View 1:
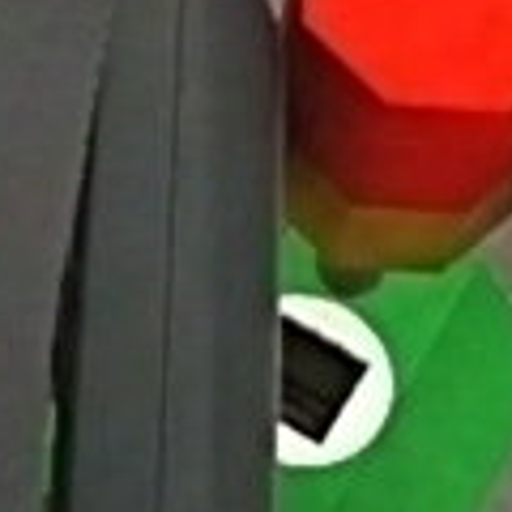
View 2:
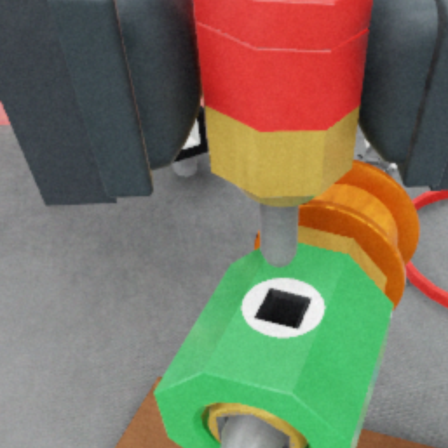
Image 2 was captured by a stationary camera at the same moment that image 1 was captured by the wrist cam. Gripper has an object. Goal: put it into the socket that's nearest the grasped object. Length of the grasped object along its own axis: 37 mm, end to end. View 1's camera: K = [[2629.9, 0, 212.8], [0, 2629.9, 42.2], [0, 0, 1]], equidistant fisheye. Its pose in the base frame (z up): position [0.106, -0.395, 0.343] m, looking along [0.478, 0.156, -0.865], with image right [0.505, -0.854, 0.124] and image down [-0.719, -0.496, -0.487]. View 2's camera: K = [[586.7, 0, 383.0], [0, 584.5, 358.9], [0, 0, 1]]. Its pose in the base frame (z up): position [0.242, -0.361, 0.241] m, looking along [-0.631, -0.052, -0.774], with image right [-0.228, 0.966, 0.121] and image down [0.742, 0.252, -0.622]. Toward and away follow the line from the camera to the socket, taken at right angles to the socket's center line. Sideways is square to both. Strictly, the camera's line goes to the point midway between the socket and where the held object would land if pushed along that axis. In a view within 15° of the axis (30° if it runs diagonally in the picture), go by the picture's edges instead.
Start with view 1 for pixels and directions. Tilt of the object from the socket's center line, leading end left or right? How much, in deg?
2 deg right

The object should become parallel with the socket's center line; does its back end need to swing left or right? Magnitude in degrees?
2 deg right

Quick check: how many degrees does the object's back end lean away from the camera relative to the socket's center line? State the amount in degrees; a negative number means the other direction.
+1

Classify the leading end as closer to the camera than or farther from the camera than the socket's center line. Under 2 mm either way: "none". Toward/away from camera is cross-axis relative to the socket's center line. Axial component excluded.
farther
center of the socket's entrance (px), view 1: [302, 379]
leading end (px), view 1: [345, 276]
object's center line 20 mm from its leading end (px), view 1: [394, 132]
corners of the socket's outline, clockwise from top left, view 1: [285, 319], [364, 366], [319, 440], [238, 392]
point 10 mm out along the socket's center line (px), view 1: [325, 324]
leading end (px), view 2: [278, 259]
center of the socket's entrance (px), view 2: [283, 306]
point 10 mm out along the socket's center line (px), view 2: [282, 259]
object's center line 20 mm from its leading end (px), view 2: [279, 130]
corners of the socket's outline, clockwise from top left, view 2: [270, 287], [309, 297], [296, 326], [256, 316]
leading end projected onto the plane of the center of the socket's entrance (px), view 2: [280, 319]
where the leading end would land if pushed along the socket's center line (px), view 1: [316, 347]

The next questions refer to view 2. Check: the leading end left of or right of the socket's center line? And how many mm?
0.6 mm left

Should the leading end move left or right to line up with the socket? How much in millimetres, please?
0.6 mm right
